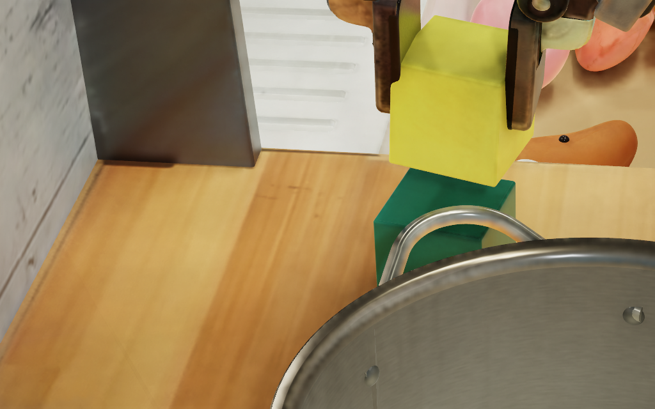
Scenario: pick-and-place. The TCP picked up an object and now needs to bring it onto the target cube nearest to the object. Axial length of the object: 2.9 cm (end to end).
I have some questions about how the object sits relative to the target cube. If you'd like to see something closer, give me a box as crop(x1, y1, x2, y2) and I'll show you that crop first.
crop(280, 10, 600, 330)
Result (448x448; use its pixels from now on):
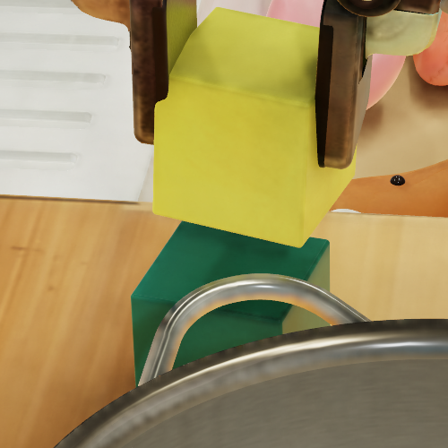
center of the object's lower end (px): [254, 195]
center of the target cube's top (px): [231, 266]
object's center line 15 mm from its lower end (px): [257, 123]
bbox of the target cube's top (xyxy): [128, 214, 331, 322]
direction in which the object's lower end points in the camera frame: [0.00, 0.85, 0.53]
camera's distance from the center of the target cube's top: 51.5 cm
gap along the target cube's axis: 14.1 mm
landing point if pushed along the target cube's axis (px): [256, 260]

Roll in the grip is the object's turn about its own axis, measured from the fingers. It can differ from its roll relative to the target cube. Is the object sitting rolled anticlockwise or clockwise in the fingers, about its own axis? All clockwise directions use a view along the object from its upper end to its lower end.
clockwise

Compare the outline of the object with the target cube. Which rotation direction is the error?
Clockwise

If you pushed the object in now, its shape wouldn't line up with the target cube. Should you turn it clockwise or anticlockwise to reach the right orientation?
Turn it anticlockwise.

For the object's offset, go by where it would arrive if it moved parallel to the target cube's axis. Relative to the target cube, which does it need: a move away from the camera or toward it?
toward

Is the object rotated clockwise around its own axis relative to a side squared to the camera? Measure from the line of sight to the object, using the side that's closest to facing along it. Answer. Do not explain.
yes

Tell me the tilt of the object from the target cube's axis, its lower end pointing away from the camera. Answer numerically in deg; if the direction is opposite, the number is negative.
-0.8

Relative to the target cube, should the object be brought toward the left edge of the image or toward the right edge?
It should be brought toward the left edge.
